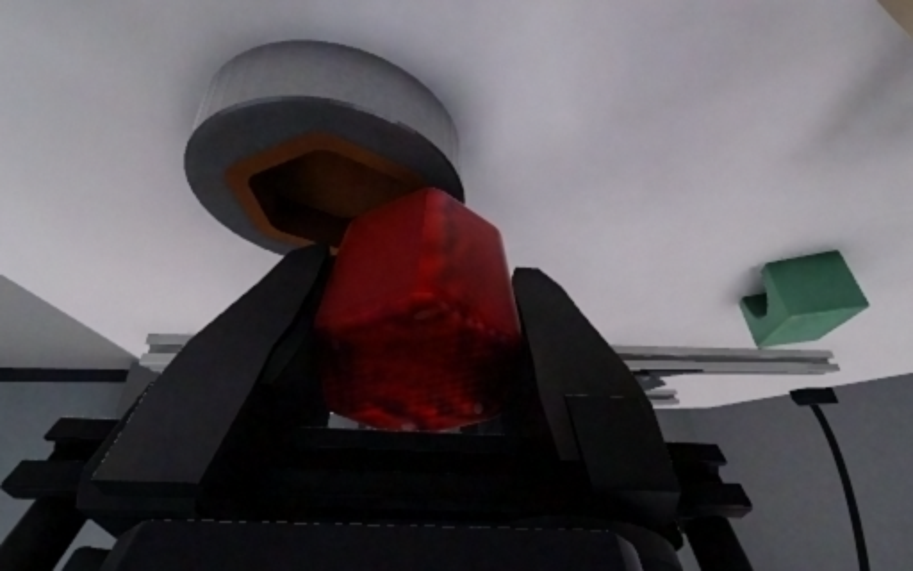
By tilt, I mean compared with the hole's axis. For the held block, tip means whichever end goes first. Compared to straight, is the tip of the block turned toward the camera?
No
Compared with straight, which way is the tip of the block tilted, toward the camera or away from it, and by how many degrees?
Away from the camera, 26°
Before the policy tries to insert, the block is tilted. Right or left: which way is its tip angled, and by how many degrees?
Right, 7 degrees
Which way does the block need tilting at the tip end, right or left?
Left
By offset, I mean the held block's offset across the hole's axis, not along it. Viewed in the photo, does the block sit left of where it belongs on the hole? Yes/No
No
